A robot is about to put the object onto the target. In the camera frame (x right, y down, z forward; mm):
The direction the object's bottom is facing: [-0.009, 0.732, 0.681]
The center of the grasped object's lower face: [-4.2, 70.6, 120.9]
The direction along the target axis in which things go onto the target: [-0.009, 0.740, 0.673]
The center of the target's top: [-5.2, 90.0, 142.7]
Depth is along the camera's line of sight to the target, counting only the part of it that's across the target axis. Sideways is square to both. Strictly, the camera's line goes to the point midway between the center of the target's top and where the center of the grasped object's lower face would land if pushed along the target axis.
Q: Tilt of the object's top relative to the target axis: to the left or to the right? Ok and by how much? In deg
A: 0°
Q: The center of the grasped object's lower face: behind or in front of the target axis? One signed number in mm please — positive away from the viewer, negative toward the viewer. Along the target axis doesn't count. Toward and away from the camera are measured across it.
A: -3
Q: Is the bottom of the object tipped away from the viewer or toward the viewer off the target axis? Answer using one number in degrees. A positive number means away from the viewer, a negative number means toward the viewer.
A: 1
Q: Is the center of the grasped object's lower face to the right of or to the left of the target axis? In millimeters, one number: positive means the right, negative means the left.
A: 0
